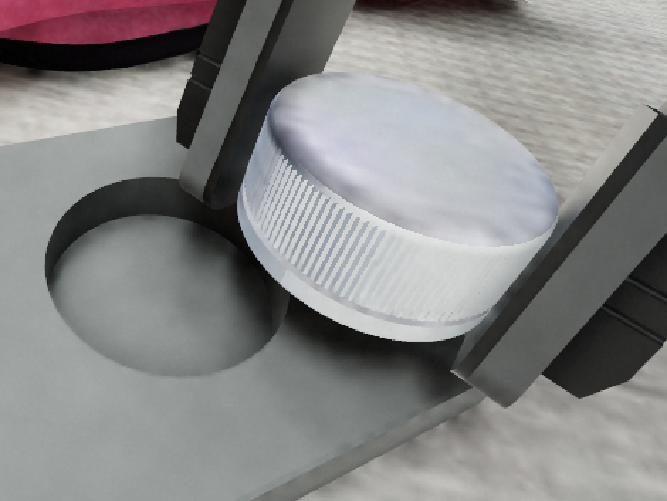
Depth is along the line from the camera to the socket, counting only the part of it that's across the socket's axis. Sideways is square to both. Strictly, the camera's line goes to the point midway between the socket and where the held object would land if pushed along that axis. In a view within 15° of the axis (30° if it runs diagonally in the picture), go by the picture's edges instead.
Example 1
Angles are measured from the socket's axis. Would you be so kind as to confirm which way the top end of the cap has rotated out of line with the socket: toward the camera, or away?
Away
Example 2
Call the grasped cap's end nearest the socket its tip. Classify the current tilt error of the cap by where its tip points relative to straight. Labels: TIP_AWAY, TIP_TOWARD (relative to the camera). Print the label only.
TIP_TOWARD
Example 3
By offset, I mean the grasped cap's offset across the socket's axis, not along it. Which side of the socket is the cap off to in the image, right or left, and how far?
Right, 26.5 mm
